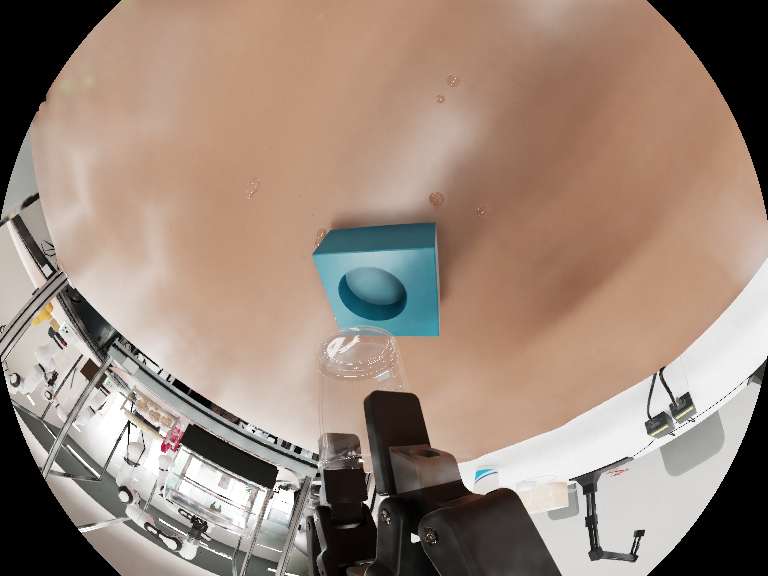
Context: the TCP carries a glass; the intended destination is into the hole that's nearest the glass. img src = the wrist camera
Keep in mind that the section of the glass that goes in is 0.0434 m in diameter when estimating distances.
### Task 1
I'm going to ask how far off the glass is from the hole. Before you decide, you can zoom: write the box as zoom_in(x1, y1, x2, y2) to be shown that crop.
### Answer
zoom_in(300, 240, 520, 460)
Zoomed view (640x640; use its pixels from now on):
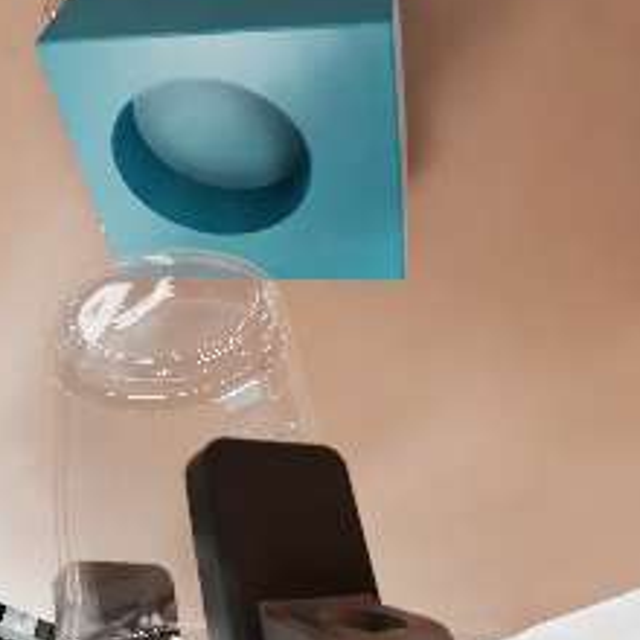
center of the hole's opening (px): (209, 162)
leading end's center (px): (162, 309)
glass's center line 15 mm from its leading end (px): (173, 382)
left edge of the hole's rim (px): (112, 130)
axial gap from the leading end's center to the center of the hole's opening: 41.3 mm
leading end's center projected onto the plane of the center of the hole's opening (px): (209, 162)
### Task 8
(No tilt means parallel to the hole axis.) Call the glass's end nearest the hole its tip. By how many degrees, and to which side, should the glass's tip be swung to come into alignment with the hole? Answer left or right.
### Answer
22 degrees, right
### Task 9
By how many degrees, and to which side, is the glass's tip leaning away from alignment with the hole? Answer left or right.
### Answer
22 degrees, left
